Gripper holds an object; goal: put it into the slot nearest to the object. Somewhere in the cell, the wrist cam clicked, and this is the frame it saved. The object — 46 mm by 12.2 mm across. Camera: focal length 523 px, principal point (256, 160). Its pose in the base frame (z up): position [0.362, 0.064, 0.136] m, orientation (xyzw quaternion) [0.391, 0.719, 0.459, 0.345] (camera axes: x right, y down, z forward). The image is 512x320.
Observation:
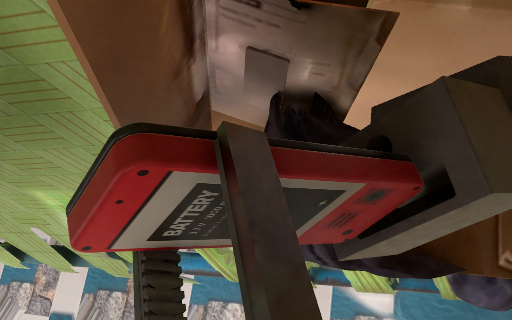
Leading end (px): (380, 201)
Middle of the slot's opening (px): (397, 203)
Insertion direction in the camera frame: [0.79, 0.04, 0.61]
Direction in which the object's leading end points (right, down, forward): [0.79, 0.07, 0.61]
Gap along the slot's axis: 2.6 mm
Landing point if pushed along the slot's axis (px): (384, 201)
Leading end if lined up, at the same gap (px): (393, 203)
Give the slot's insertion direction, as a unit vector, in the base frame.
[0.17, 0.94, -0.28]
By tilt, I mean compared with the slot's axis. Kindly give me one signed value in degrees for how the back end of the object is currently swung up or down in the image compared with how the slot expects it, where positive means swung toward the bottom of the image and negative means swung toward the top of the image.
-2°
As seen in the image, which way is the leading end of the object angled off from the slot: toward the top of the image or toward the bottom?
bottom
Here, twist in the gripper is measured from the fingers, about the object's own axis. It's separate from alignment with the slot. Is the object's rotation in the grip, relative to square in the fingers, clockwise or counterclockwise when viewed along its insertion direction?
Clockwise
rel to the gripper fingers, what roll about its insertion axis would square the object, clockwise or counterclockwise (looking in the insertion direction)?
counterclockwise
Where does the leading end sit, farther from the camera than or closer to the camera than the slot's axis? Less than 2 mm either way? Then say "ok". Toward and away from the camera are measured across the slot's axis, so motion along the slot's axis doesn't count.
Farther
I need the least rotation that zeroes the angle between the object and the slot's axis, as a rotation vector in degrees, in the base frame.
[-2, 0, 0]
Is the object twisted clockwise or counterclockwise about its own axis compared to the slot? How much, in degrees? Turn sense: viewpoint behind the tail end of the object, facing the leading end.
8 degrees counterclockwise
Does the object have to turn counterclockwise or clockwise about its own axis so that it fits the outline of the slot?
Clockwise
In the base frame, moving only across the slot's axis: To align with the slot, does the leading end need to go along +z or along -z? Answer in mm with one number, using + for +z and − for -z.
1.4
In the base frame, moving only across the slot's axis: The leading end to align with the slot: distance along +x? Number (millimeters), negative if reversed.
-5.8
